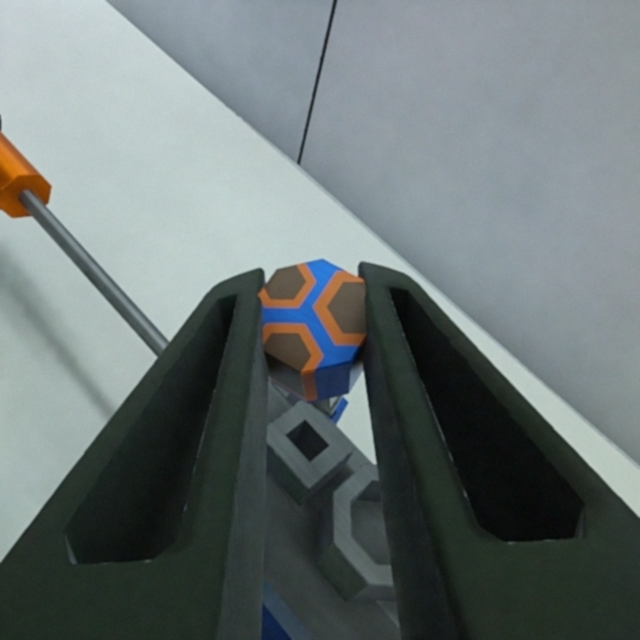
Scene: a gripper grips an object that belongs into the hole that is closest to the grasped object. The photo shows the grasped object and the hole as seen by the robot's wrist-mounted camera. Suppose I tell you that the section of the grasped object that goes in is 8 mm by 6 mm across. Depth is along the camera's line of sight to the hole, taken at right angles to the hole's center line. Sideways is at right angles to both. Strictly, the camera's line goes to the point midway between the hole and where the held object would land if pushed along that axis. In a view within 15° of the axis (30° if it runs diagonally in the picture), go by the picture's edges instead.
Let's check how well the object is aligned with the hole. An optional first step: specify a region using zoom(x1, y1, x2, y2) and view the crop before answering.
zoom(210, 210, 490, 490)
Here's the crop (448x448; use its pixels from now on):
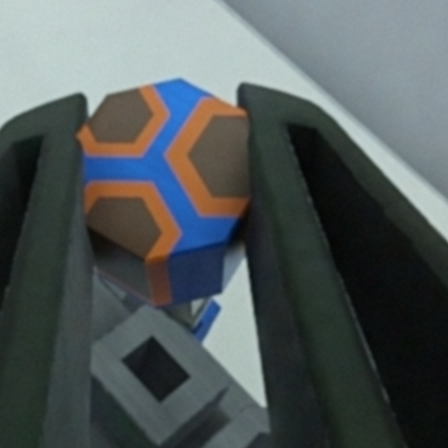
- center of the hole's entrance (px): [155, 368]
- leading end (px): [177, 296]
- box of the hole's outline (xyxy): [119, 334, 191, 404]
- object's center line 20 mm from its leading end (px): [172, 247]
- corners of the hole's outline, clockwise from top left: [119, 360], [152, 334], [191, 376], [159, 404]
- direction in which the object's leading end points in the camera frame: [0.03, 0.39, 0.92]
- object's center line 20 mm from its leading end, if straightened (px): [217, 209]
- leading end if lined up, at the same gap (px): [190, 296]
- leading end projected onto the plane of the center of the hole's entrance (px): [144, 368]
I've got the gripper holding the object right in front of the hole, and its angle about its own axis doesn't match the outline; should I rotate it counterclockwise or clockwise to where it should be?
Rotate it 15° clockwise.
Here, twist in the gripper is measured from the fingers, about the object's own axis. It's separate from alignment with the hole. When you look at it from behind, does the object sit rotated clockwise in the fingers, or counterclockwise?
clockwise
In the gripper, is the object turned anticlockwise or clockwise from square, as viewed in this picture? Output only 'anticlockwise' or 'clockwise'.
clockwise
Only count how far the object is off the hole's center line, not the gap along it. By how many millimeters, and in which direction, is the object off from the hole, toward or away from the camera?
1 mm toward the camera
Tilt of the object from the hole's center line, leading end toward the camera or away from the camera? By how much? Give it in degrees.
19° away
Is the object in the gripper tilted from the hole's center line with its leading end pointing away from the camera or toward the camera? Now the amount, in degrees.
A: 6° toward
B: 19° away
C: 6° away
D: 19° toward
B
